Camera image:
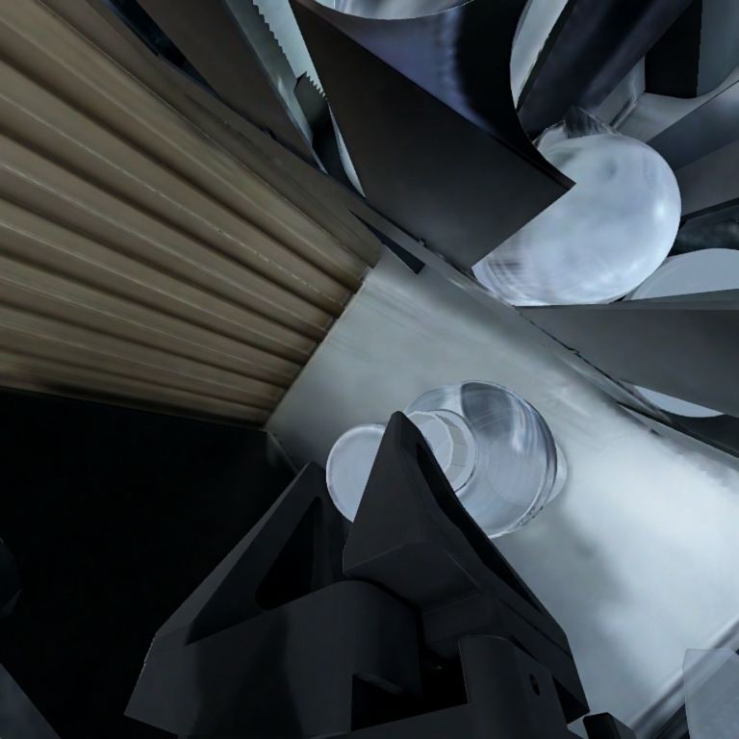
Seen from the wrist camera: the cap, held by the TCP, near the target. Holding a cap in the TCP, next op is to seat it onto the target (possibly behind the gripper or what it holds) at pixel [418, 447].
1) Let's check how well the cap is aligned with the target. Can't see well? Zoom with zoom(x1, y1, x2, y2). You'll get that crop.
zoom(280, 380, 500, 600)
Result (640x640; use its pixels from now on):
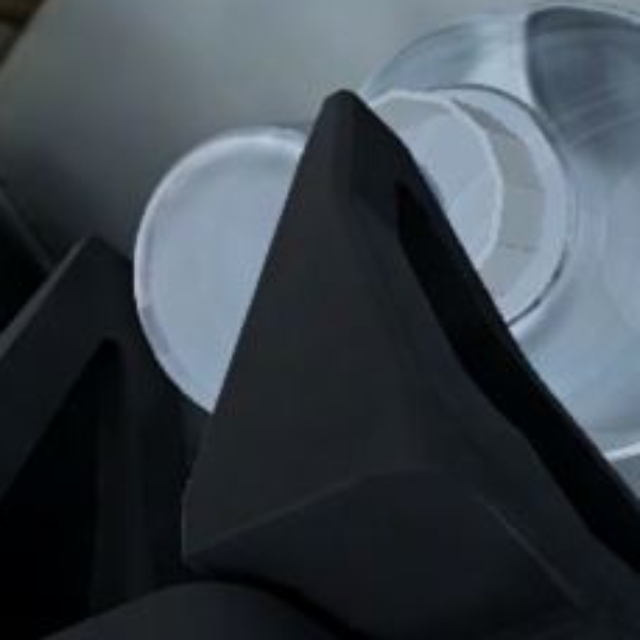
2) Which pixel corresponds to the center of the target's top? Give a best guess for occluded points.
(401, 197)
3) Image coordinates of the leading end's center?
(321, 261)
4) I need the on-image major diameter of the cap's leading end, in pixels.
298
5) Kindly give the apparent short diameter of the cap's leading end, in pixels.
261
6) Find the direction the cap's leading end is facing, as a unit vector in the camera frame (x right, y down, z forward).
[0.47, 0.15, 0.87]
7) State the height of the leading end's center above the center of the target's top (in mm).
23.7
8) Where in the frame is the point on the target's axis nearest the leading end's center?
(327, 181)
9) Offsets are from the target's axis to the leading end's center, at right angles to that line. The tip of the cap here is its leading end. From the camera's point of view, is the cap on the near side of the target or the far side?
The near side.
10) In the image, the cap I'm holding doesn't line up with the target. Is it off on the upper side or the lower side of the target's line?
lower
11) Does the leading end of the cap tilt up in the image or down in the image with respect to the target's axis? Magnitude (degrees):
6° up
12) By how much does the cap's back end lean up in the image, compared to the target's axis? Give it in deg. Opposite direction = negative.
-6
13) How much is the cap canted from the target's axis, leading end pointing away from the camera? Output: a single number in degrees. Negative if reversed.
+7
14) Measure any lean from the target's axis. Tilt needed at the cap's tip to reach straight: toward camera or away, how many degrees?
Toward, 7°
